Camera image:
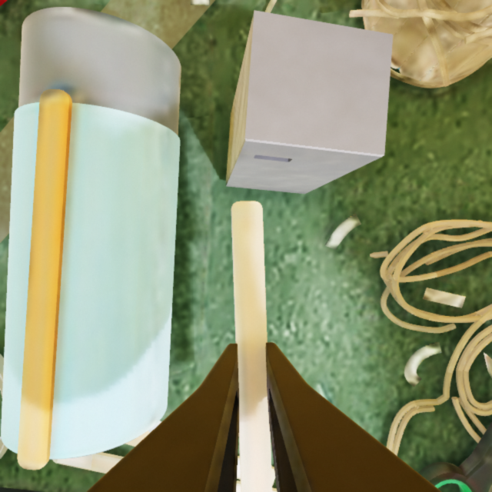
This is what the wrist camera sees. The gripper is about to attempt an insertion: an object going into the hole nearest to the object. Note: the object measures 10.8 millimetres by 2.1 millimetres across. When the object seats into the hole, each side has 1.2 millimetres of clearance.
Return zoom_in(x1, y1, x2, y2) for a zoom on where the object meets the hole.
zoom_in(190, 110, 370, 290)
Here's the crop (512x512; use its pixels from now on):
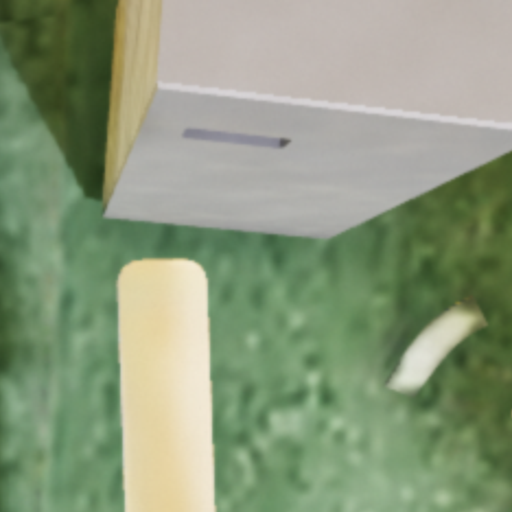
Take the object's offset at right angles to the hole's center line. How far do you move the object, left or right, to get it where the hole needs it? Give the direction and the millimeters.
8.0 mm right
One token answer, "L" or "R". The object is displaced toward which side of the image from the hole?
L
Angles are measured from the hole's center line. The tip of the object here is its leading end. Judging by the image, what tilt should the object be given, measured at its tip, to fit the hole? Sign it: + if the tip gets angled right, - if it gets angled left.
6°
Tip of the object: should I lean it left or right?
Right.
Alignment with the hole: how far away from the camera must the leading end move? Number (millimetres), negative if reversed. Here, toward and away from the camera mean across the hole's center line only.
2.6
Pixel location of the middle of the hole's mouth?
(235, 138)
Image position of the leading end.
(161, 260)
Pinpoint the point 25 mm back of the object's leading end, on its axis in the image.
(168, 466)
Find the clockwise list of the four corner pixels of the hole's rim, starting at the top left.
(186, 127), (292, 139), (282, 148), (180, 137)
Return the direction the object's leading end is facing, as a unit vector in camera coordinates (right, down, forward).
[-0.03, -1.00, 0.00]
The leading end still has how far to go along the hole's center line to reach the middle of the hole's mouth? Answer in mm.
16.1 mm
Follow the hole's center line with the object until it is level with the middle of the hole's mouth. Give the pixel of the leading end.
(170, 128)
